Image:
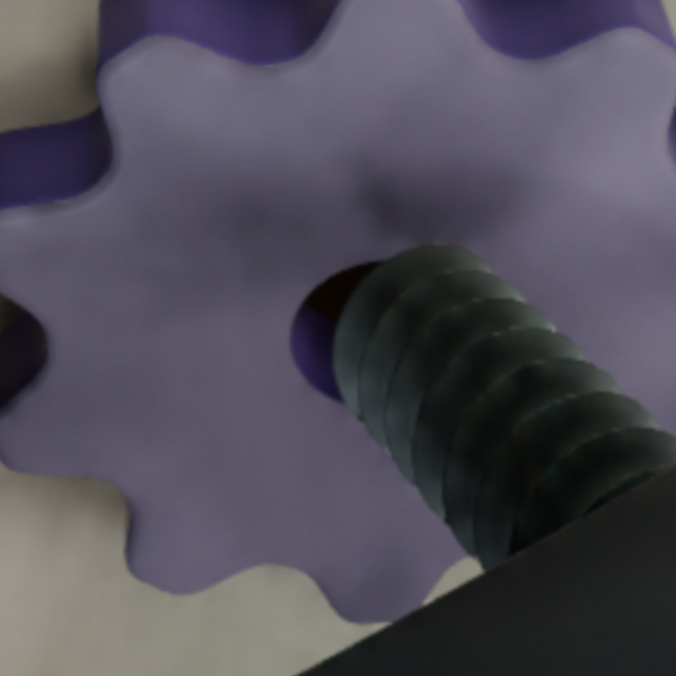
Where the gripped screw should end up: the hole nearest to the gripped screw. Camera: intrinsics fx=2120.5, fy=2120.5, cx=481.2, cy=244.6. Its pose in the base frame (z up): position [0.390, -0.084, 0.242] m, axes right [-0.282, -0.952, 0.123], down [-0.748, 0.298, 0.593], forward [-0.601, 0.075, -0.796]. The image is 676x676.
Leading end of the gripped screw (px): (414,320)
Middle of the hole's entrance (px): (385,337)
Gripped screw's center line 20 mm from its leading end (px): (562,476)
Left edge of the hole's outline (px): (291,351)
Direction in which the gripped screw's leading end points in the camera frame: [-0.41, -0.37, 0.84]
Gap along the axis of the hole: 8 mm
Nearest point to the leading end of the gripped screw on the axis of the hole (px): (396,417)
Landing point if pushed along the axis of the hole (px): (401,242)
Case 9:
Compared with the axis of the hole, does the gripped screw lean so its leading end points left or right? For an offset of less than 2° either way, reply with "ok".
Left
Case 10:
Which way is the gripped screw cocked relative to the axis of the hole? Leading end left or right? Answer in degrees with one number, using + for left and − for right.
18
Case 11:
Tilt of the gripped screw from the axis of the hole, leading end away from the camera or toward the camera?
Away
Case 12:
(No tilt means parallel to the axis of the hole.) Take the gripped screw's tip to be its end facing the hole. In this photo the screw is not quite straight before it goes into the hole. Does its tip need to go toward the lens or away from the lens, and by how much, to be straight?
Toward the lens, 11°
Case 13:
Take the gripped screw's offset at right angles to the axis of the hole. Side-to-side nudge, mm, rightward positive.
-2 mm
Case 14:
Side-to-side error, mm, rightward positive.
2 mm
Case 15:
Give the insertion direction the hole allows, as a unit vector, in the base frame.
[0.00, 0.00, -1.00]
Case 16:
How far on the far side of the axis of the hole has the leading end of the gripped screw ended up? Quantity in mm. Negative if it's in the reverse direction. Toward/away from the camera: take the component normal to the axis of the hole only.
-7
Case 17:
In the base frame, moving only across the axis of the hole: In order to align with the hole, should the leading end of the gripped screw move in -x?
Yes
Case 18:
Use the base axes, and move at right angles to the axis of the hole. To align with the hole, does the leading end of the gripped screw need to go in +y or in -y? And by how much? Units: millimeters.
+y, 3 mm
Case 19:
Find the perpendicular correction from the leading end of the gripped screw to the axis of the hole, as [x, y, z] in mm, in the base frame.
[-6.8, 3.3, 0.0]
